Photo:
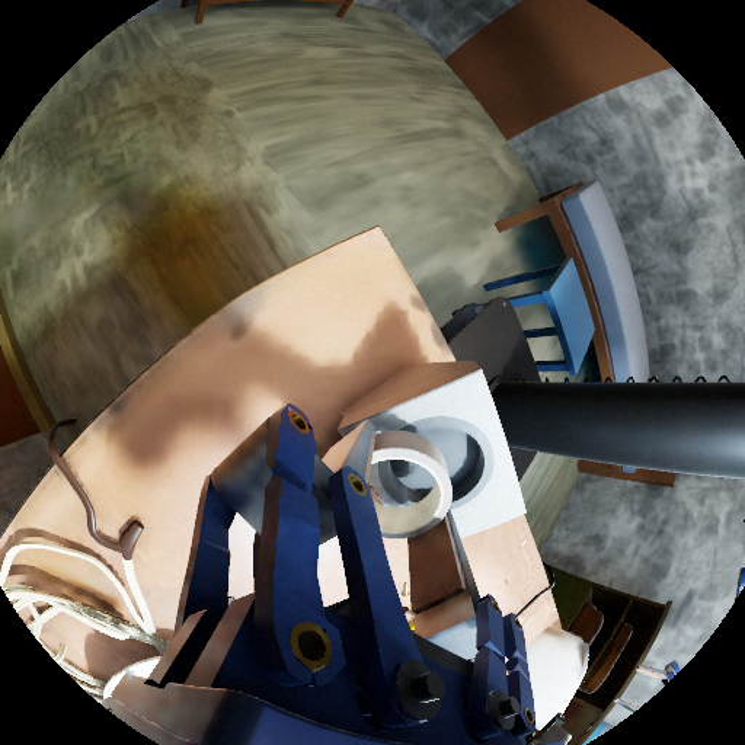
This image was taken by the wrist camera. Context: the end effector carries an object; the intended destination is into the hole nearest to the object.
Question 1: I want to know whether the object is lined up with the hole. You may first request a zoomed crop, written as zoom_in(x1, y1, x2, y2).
zoom_in(200, 300, 530, 630)
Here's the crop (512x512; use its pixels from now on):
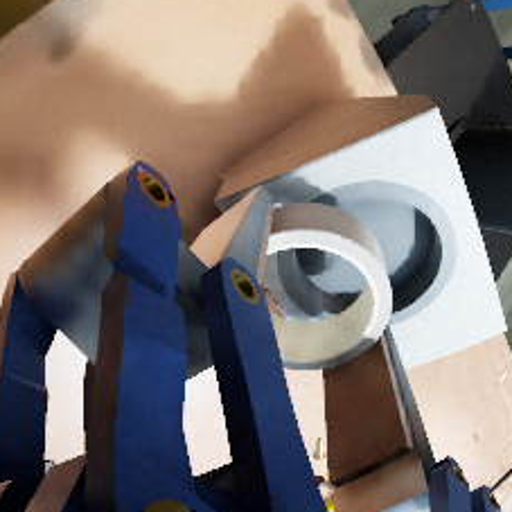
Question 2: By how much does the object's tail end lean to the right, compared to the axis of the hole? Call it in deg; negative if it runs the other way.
0.6
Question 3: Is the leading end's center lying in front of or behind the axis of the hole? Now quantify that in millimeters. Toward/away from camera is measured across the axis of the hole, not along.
In front, 2.7 mm
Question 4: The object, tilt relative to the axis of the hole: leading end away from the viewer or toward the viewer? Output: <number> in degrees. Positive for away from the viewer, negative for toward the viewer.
5.4
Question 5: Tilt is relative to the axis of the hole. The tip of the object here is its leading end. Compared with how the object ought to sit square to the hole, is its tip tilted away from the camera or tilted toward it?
Away from the camera
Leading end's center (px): (305, 273)
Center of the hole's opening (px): (368, 263)
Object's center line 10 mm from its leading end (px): (304, 291)
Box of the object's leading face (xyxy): [229, 202, 383, 333]
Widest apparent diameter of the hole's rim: 150 px
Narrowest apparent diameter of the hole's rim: 121 px
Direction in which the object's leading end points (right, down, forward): [0.10, -0.18, 0.98]
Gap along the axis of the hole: 7.0 mm
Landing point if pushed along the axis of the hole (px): (306, 260)
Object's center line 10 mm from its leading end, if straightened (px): (304, 294)
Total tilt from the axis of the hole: 5.4°
